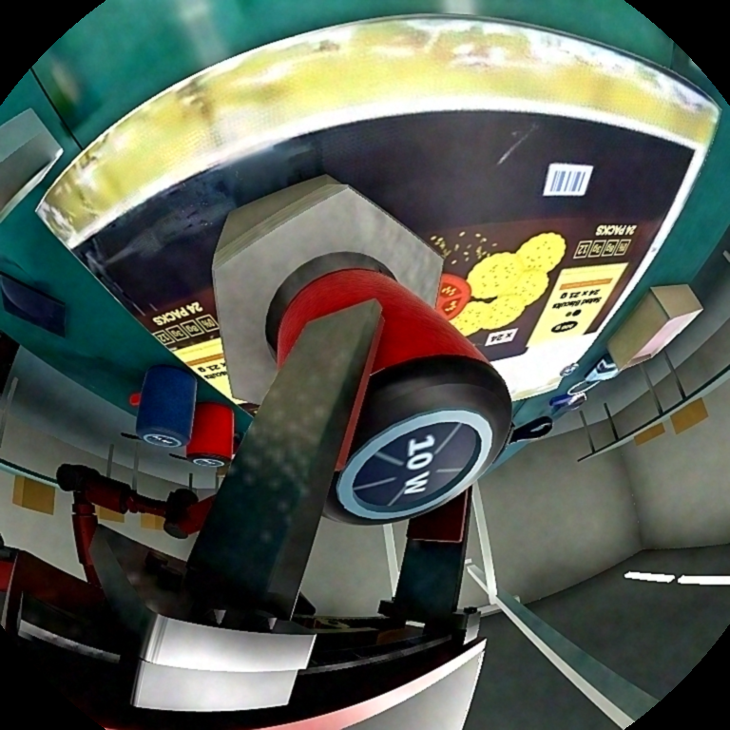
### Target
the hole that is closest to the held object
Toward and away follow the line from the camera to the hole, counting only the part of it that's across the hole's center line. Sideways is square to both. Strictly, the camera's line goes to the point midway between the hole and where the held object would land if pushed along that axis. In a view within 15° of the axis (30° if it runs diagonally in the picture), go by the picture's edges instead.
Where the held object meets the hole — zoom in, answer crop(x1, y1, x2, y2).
crop(210, 230, 580, 600)
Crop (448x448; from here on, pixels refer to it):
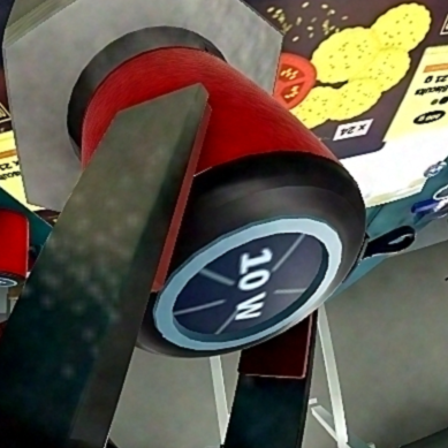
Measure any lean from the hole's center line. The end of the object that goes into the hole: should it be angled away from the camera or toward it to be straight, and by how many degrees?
Toward the camera, 5°
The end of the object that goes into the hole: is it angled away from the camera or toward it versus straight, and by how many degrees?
Away from the camera, 5°
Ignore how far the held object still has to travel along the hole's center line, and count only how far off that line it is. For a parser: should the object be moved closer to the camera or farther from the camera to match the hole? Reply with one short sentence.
It should be moved closer to the camera.
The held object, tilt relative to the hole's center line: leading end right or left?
Right
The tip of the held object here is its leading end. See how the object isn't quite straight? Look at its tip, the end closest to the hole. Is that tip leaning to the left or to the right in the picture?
Right
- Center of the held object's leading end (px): [169, 129]
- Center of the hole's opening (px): [157, 114]
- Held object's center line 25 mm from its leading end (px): [185, 159]
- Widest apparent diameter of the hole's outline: 178 px
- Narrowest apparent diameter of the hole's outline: 150 px
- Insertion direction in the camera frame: [-0.41, -0.52, 0.75]
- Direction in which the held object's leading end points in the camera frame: [-0.27, -0.53, 0.80]
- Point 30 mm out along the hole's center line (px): [185, 148]
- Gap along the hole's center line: 7 mm
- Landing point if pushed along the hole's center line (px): [163, 122]
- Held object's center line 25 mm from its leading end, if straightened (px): [193, 159]
